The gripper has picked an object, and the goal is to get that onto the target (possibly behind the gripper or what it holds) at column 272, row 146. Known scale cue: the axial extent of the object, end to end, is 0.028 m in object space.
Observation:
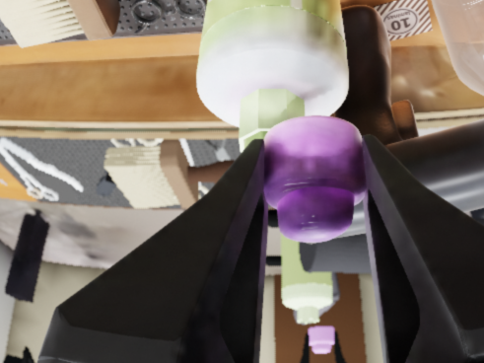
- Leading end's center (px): (312, 139)
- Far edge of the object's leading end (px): (311, 161)
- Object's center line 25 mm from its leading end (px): (316, 224)
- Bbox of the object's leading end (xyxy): [263, 113, 361, 161]
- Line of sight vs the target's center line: 61°
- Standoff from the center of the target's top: 6.4 mm
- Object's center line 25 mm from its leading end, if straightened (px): (317, 224)
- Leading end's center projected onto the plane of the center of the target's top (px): (311, 120)
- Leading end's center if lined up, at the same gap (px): (272, 164)
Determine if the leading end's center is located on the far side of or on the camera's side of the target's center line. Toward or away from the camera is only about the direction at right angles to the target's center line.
Camera's side
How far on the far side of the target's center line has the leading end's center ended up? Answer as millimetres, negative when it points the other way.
-14.5
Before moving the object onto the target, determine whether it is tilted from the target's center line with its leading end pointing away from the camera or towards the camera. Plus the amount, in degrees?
Towards, 1°
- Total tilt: 1°
